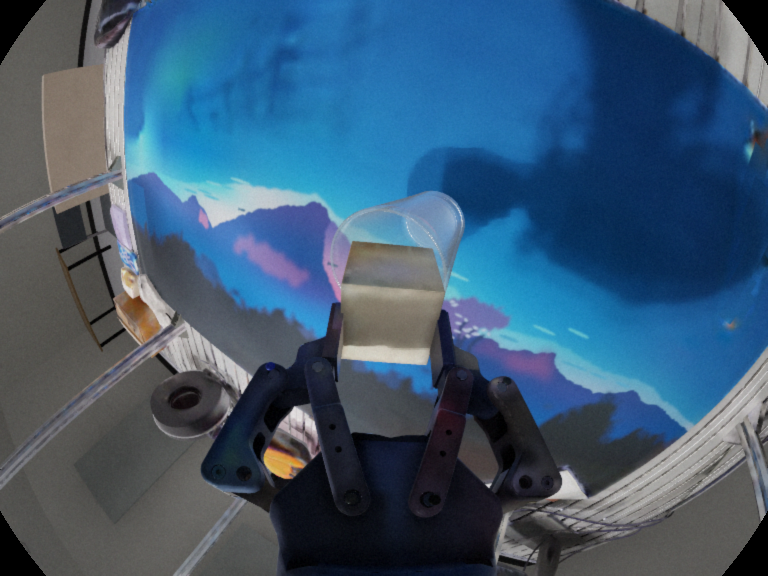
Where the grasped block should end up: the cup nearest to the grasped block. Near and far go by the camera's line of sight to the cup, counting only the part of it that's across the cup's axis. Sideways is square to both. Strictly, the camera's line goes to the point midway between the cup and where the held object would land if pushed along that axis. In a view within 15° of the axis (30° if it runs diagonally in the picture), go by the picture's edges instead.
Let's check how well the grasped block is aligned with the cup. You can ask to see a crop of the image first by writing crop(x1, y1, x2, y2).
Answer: crop(320, 140, 550, 370)
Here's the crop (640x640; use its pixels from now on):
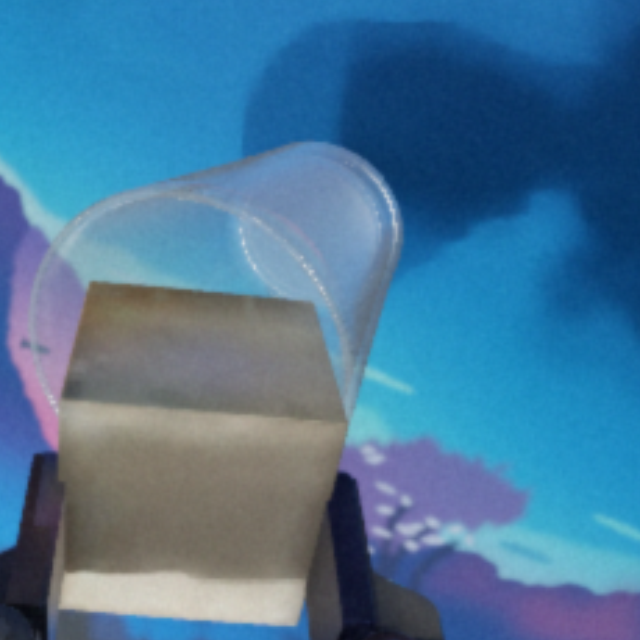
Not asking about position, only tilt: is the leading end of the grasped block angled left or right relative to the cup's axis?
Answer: left
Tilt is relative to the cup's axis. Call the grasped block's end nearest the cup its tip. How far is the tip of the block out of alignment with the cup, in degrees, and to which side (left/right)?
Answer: 19.9 degrees, left
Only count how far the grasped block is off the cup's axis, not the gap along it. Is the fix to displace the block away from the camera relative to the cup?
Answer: Yes
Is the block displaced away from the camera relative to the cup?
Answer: No
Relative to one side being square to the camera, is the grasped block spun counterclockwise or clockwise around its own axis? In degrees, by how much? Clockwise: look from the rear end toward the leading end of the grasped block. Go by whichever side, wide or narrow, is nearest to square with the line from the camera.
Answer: clockwise, 5.8°
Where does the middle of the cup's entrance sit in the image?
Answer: (178, 364)
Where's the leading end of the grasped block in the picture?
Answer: (191, 387)
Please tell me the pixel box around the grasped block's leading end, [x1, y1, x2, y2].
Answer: [80, 279, 314, 482]
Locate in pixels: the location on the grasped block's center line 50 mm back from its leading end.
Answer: (190, 525)
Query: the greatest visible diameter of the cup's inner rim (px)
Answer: 338 px
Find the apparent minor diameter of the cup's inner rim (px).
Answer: 279 px
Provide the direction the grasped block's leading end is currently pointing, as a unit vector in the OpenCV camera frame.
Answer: [0.01, -0.53, 0.85]
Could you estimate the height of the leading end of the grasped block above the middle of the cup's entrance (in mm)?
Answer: 13 mm
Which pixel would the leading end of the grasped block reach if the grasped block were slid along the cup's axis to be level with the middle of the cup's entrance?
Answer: (211, 365)
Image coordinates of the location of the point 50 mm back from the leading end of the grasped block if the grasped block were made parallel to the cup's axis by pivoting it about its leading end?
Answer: (86, 501)
